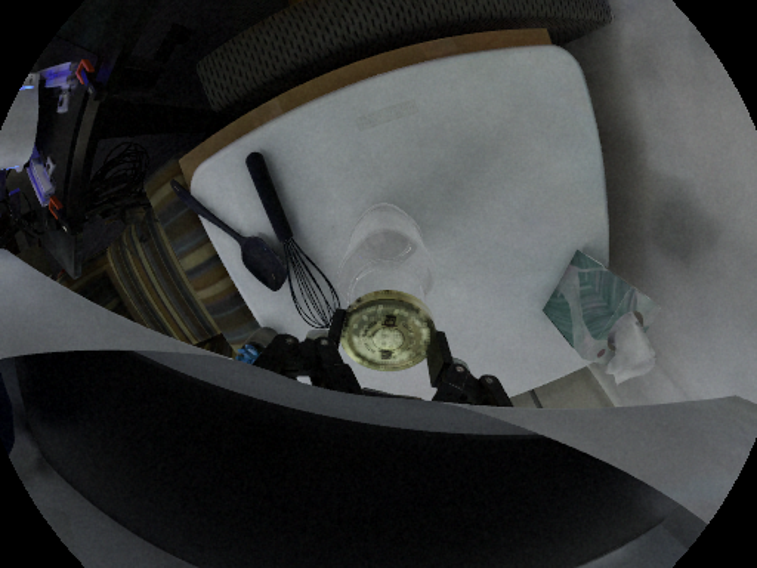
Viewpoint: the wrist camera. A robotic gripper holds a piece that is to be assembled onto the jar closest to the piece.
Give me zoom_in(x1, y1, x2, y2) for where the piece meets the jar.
zoom_in(310, 230, 500, 420)
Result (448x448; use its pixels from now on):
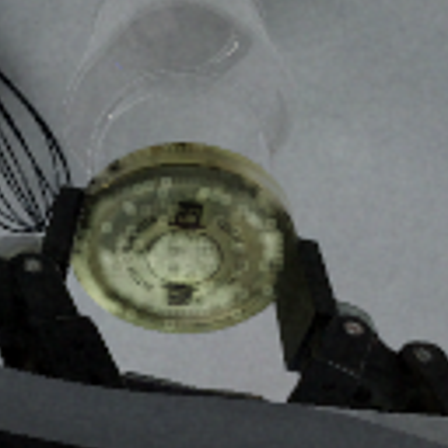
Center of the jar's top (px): (182, 173)
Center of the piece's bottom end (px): (183, 235)
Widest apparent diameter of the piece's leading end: 221 px
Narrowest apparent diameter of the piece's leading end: 170 px
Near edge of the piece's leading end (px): (180, 141)
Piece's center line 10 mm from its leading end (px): (183, 257)
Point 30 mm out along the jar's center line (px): (183, 228)
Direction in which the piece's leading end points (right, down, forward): [0.04, -0.51, 0.86]
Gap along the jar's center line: 21.6 mm
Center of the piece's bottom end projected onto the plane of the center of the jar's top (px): (182, 196)
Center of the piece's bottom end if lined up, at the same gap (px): (183, 211)
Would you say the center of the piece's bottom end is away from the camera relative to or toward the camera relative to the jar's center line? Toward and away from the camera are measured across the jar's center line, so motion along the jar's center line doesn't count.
Away
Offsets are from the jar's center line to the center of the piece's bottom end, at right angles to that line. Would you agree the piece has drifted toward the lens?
No
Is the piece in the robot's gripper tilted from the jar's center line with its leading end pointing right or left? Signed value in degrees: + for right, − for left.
2
